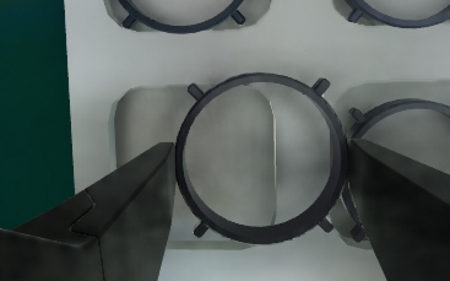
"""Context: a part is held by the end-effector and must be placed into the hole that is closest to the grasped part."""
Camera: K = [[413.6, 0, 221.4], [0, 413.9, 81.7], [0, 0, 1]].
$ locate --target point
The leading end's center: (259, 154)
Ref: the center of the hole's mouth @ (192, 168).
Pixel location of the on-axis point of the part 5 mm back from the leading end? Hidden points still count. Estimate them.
(261, 158)

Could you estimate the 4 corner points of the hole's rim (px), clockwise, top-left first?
(106, 85), (275, 82), (277, 250), (112, 250)

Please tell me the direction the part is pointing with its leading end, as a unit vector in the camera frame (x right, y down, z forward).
[0.00, -0.06, 1.00]

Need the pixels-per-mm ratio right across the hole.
3.2

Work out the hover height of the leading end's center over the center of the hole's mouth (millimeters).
11.5

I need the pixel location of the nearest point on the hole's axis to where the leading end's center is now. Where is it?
(187, 179)

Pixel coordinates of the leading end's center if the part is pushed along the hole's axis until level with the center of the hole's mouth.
(257, 145)

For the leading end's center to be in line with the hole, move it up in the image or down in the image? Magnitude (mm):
7.5 mm down

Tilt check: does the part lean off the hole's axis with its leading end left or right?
Left

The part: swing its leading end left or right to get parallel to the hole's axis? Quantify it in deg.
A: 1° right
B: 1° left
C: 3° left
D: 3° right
D
